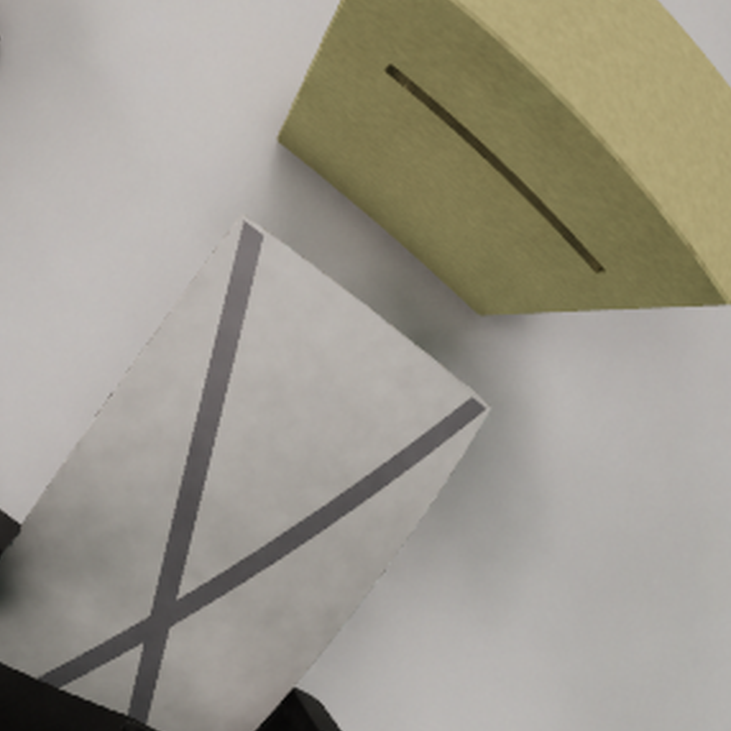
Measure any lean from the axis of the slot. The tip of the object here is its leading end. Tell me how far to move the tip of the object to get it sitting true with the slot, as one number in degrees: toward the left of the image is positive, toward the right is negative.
-4°

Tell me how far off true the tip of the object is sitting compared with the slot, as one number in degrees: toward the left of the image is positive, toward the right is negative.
4°

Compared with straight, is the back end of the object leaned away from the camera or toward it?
Toward the camera

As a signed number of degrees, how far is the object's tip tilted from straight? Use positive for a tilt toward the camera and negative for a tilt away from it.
-3°

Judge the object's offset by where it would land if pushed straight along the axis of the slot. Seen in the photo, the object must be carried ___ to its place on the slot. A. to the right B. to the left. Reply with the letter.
A
